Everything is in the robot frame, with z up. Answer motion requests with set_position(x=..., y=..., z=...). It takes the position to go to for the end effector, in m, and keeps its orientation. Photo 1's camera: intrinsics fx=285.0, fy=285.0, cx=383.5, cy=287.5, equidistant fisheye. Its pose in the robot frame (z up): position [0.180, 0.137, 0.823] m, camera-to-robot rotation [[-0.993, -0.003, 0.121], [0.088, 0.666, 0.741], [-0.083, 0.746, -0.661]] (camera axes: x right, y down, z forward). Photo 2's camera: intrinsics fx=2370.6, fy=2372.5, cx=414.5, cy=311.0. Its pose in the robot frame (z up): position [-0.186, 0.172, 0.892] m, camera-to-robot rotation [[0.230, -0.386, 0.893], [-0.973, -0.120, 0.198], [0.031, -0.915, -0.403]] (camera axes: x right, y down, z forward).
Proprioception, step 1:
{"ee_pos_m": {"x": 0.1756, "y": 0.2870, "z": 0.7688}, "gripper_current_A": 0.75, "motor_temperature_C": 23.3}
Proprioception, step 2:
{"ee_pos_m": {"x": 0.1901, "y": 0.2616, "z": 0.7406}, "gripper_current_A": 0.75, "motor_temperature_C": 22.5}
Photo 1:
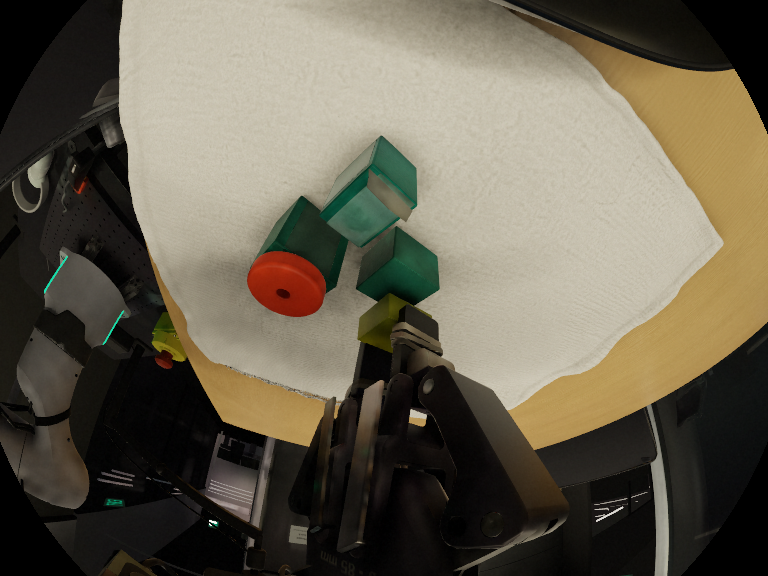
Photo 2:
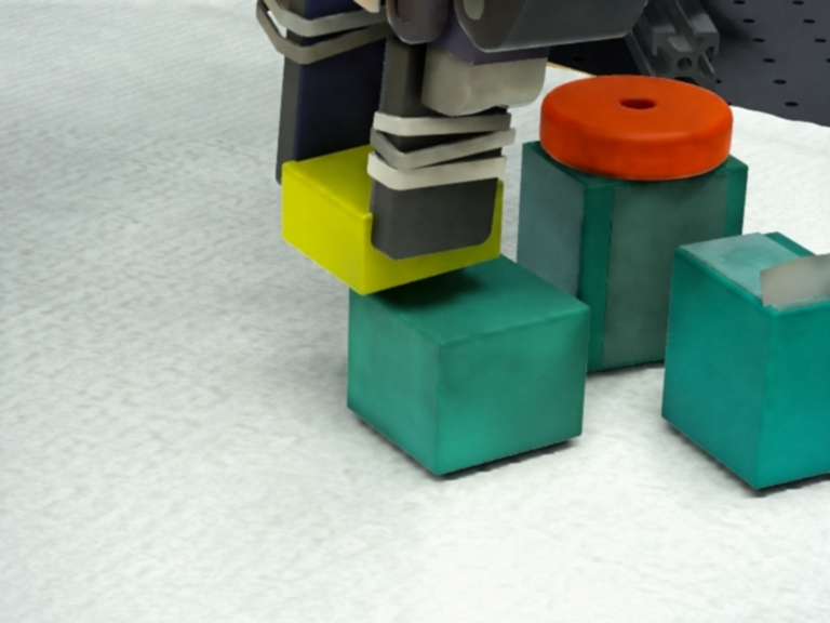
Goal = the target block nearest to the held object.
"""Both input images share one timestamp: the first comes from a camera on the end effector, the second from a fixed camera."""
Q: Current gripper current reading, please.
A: 0.75 A
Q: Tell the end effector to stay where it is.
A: set_position(x=0.1901, y=0.2616, z=0.7406)
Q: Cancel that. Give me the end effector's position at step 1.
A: {"x": 0.1756, "y": 0.2870, "z": 0.7688}
